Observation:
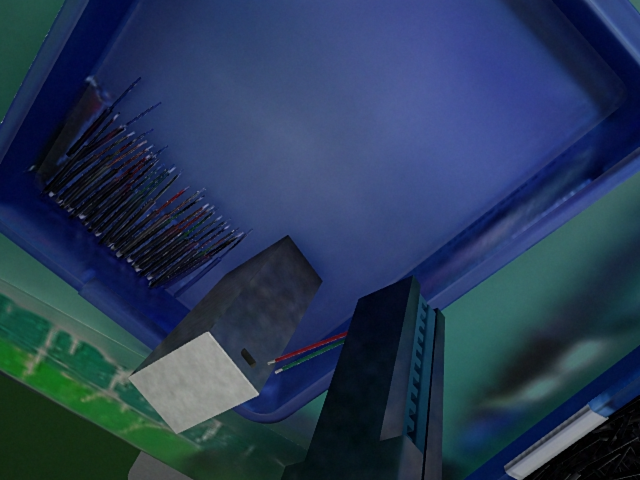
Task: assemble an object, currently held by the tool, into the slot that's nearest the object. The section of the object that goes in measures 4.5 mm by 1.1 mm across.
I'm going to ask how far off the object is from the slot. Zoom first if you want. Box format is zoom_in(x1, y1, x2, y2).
zoom_in(220, 320, 360, 460)
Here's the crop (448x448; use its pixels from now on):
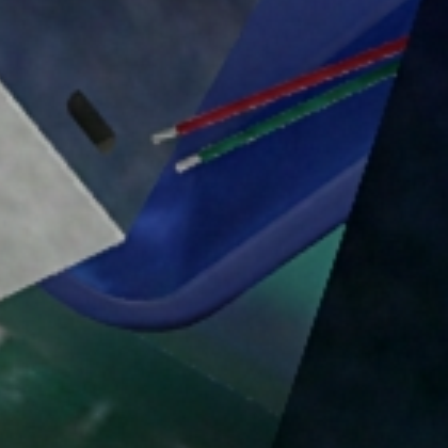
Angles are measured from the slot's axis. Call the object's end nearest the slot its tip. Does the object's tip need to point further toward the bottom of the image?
Yes
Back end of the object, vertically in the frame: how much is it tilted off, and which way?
3°, down
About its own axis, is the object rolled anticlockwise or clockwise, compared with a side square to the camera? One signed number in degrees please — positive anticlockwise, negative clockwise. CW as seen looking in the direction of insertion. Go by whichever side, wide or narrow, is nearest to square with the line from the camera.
28
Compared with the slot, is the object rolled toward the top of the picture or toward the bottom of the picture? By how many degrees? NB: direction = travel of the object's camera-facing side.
4° down
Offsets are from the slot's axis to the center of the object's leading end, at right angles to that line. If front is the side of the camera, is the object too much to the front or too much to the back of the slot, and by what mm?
Too much to the front, 2.1 mm.
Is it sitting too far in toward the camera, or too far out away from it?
Too far in toward the camera
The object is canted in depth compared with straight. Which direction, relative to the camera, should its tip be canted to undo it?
Toward the camera
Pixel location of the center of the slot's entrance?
(91, 122)
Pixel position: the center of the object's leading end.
(165, 153)
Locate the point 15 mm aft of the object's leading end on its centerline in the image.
(285, 102)
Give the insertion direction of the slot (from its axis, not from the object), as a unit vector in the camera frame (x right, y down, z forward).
[-0.77, 0.47, 0.43]
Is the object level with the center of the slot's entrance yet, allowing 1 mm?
No
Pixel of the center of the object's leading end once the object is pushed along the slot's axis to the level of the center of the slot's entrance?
(104, 183)
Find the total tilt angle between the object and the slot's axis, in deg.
5
